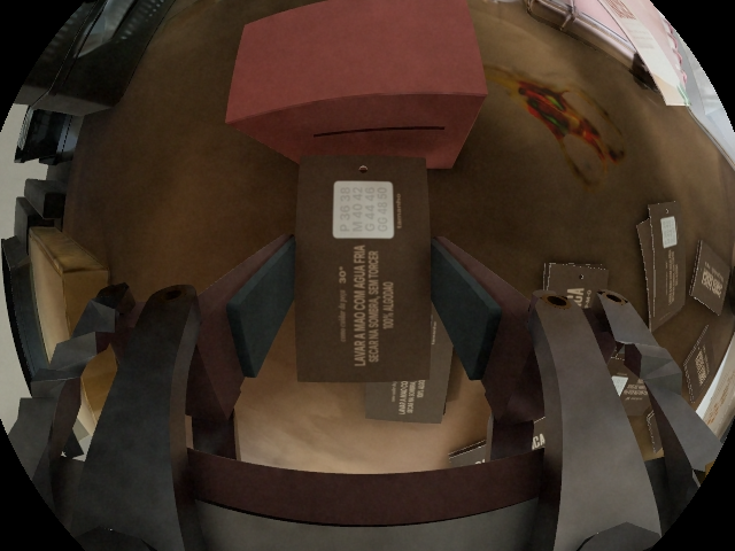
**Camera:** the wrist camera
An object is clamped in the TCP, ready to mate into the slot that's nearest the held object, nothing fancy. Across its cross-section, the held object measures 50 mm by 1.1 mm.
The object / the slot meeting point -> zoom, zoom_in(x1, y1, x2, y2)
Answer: zoom_in(170, 0, 590, 420)
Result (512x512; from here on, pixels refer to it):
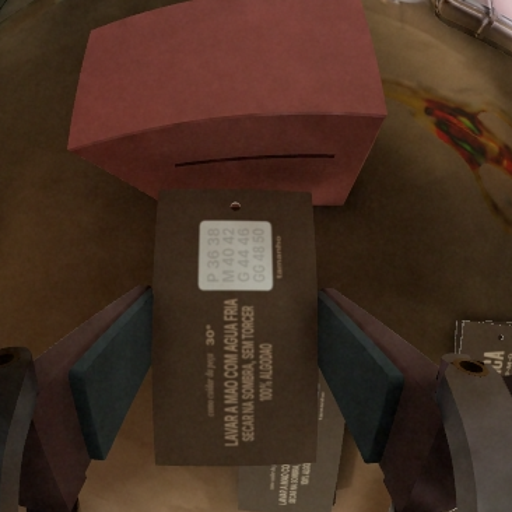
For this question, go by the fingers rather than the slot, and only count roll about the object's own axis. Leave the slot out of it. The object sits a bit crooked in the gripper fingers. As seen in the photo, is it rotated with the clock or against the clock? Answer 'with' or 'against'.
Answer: with
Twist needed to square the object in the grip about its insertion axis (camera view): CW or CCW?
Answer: CCW
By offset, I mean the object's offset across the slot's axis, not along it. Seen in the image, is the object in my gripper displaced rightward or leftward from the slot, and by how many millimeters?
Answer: Leftward, 5.1 mm
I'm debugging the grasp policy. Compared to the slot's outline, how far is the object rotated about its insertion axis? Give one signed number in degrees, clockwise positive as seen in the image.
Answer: 13°
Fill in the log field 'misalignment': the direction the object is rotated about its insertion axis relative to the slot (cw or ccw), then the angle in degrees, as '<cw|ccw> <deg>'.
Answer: cw 13
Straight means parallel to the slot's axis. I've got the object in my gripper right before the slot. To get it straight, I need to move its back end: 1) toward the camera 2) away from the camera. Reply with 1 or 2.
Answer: 2
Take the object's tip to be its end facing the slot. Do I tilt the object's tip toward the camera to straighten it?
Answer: Yes.
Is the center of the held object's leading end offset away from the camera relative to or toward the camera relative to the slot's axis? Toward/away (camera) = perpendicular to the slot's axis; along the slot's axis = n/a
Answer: away
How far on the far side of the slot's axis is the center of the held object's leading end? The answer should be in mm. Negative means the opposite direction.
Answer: 5.6
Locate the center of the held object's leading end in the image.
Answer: (235, 189)
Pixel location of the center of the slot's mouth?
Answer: (251, 157)
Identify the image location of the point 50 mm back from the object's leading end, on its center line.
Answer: (235, 345)
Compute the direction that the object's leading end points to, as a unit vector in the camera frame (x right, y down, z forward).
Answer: [0.00, -1.00, 0.04]
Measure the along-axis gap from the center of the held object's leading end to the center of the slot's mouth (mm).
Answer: 9.0 mm
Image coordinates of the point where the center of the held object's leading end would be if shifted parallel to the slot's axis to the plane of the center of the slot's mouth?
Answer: (235, 164)
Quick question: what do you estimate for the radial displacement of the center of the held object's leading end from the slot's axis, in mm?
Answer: 7.6 mm
